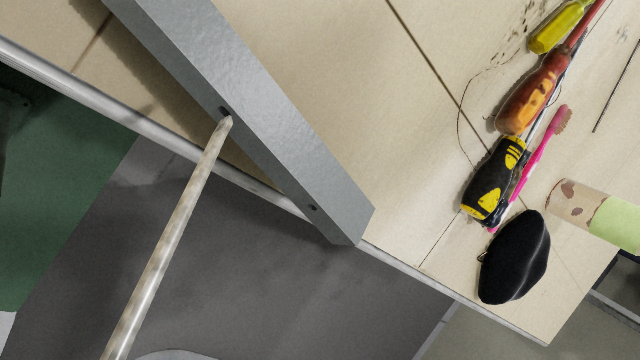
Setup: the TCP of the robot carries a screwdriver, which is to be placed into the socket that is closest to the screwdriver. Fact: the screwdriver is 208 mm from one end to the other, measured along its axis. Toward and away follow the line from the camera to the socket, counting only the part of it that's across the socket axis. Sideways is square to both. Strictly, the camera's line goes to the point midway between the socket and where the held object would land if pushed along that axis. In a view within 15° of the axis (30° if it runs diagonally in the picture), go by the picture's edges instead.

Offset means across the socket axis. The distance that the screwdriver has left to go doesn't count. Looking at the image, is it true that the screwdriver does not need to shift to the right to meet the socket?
Yes
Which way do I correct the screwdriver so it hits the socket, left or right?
left
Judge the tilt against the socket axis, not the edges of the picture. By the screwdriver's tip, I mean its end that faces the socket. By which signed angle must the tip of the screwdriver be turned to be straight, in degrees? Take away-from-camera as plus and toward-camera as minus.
-22.0°
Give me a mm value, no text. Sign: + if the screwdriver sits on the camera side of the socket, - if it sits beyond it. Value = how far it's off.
9
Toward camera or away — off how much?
9 mm toward the camera.
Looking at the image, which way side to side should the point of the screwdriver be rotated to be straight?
Right
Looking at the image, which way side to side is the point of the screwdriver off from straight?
Left
